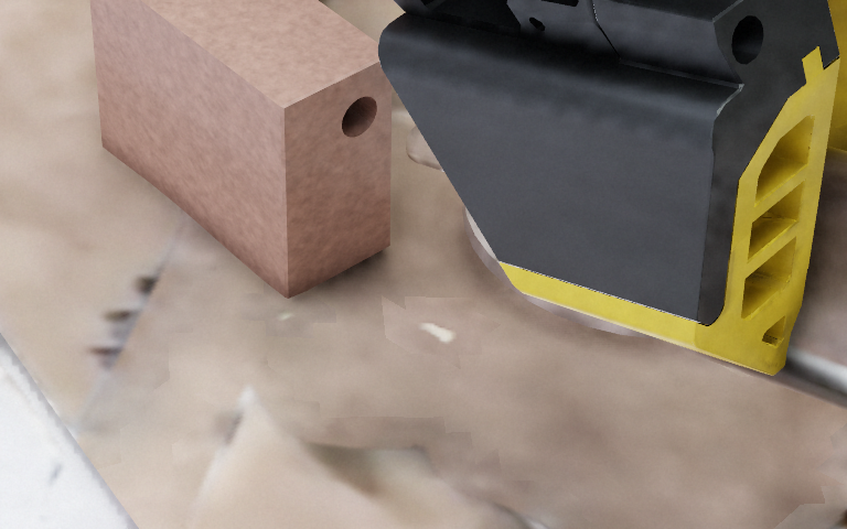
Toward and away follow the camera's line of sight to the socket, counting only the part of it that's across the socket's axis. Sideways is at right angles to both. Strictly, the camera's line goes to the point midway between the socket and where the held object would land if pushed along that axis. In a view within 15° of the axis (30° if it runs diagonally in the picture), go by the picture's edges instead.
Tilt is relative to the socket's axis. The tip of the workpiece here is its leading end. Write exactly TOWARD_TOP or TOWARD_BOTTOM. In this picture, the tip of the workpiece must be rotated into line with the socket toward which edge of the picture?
TOWARD_TOP
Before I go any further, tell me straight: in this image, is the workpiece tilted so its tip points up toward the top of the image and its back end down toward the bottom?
No
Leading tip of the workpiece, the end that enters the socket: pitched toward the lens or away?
Away
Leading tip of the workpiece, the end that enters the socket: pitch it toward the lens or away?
Toward the lens
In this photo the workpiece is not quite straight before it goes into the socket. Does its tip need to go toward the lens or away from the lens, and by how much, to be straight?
Toward the lens, 8°
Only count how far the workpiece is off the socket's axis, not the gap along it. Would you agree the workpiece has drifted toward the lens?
No
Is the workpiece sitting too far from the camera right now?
Yes
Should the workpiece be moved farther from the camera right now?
No
